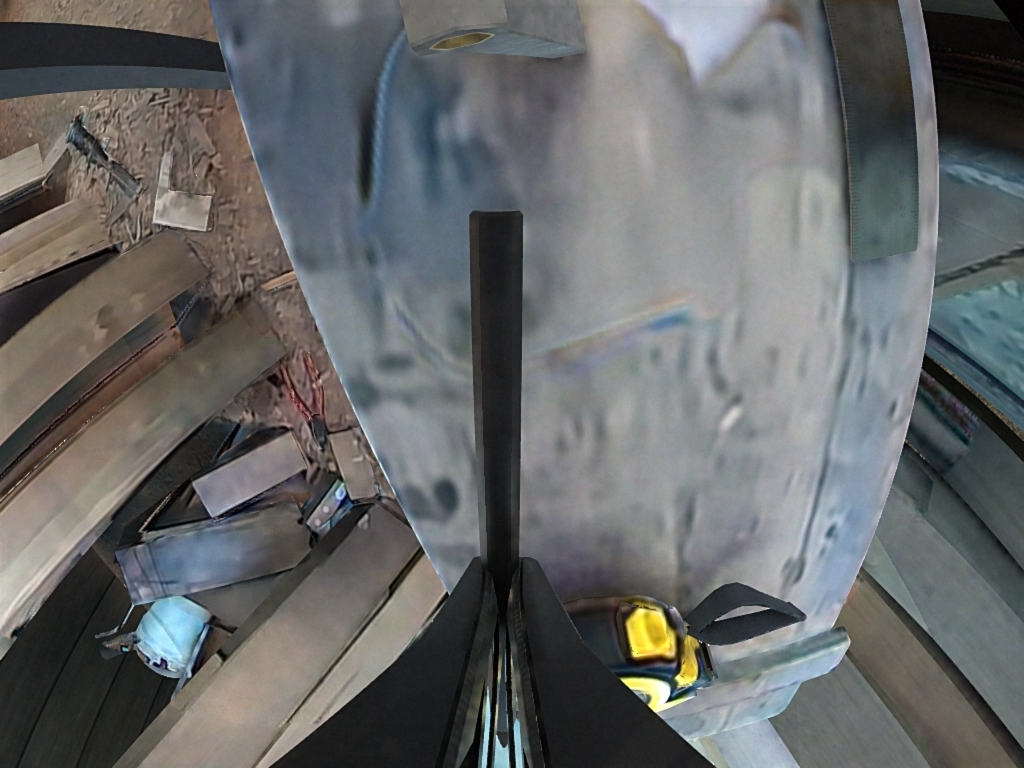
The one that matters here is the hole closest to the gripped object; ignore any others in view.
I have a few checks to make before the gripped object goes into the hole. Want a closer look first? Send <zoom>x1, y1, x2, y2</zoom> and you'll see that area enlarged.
<zoom>290, 0, 740, 450</zoom>
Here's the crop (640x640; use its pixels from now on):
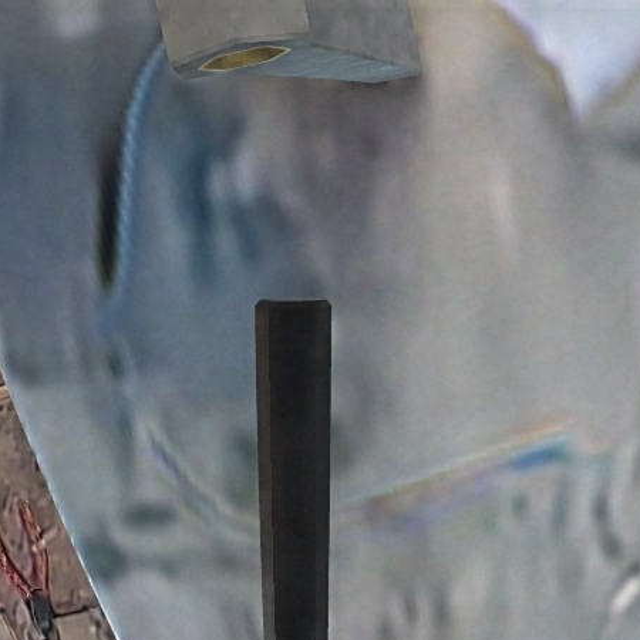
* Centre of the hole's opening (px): (244, 58)
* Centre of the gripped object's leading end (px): (293, 298)
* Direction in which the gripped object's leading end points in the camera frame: [0.00, -0.91, -0.41]
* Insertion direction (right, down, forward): [-0.19, -0.85, -0.49]
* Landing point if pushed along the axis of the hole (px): (239, 49)
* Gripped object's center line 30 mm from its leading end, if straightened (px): (346, 562)
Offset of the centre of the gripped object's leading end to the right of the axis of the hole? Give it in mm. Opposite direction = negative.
0
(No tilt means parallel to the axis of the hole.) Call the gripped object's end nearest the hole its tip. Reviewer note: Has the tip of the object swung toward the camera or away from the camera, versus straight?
The tip has swung 5.3° away from the camera.
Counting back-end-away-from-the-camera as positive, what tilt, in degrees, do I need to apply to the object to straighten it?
5.3 degrees
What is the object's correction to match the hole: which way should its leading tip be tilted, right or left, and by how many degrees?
Left, 11.3 degrees
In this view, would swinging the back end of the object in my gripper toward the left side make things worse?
Yes
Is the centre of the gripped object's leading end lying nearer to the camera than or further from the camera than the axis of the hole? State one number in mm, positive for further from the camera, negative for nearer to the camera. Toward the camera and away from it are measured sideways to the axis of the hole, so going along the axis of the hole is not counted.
-5
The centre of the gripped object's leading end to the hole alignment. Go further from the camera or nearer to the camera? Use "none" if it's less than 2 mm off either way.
Further
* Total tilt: 12.4°
